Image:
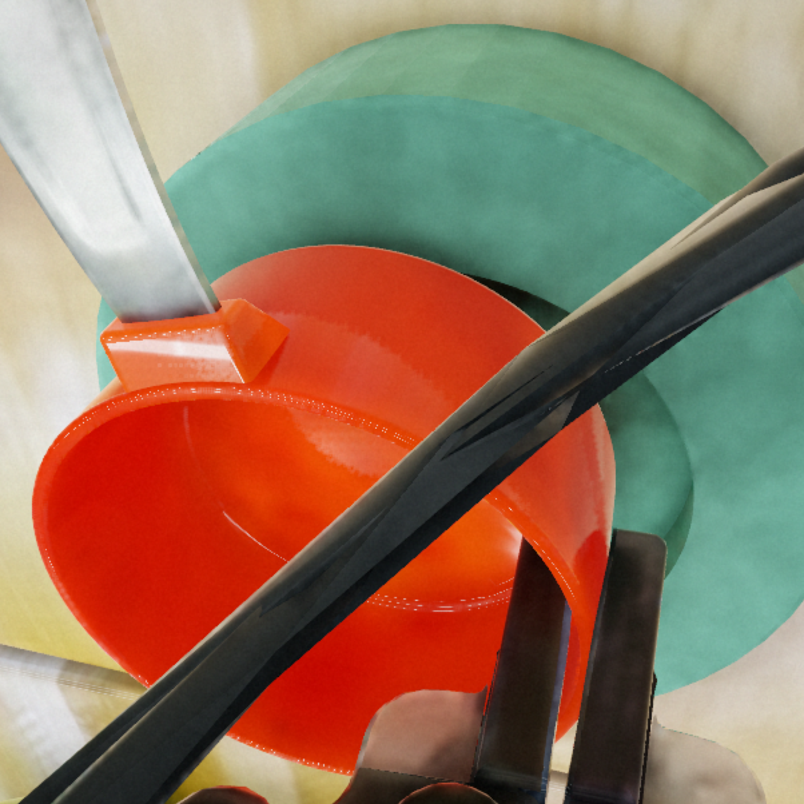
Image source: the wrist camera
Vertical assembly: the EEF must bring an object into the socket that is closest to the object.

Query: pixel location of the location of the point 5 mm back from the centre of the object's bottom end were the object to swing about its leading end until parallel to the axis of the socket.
[376, 474]

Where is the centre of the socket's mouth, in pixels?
[446, 489]

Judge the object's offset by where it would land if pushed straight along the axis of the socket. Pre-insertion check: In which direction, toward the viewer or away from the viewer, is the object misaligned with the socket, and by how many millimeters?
Toward the viewer, 3.9 mm

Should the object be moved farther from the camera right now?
Yes

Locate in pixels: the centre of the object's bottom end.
[386, 454]

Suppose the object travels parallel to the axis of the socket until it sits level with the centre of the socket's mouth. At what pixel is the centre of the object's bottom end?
[390, 446]

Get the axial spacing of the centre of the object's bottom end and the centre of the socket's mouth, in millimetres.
2.0

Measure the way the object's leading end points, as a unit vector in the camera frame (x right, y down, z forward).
[0.22, -0.66, 0.72]

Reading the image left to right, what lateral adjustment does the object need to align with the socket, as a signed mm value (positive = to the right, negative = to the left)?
+11.0 mm

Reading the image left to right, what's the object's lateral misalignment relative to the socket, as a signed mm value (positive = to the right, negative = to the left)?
-11.0 mm
